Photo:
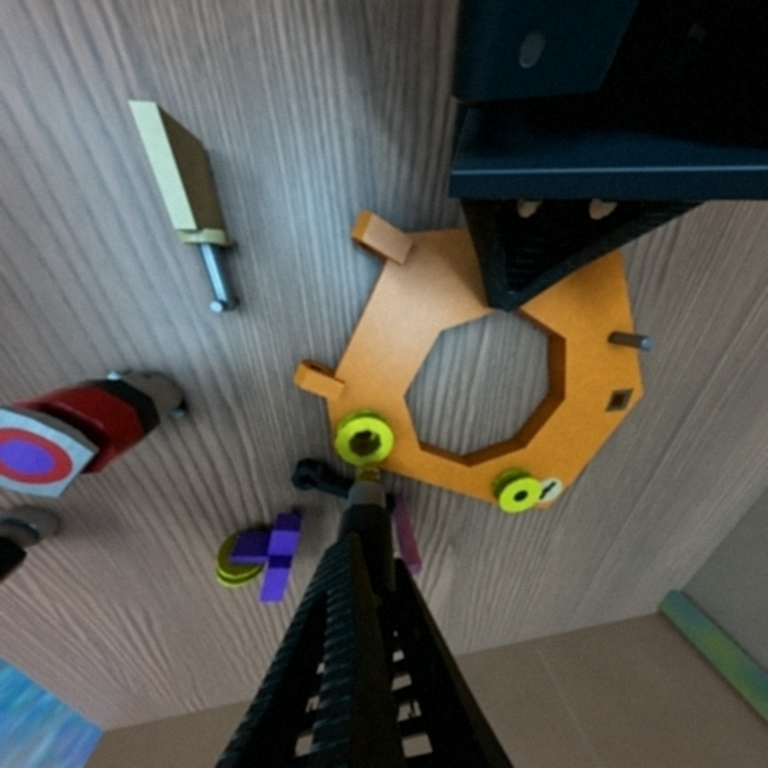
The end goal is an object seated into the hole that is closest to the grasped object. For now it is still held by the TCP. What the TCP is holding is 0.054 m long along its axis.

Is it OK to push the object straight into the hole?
Not yet. Tilt the object's tail end 6° right and 5° to the near side, pivoting on its leading end. Then push it straight in.
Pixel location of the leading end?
(368, 466)
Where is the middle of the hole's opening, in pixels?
(365, 443)
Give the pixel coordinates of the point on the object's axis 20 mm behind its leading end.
(366, 501)
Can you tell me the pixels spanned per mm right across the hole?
1.7
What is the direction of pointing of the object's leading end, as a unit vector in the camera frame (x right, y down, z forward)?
[-0.03, -0.46, 0.89]
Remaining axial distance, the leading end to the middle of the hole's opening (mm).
19.2 mm
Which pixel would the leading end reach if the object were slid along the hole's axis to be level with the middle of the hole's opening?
(365, 443)
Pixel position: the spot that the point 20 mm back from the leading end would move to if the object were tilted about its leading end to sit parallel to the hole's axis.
(371, 498)
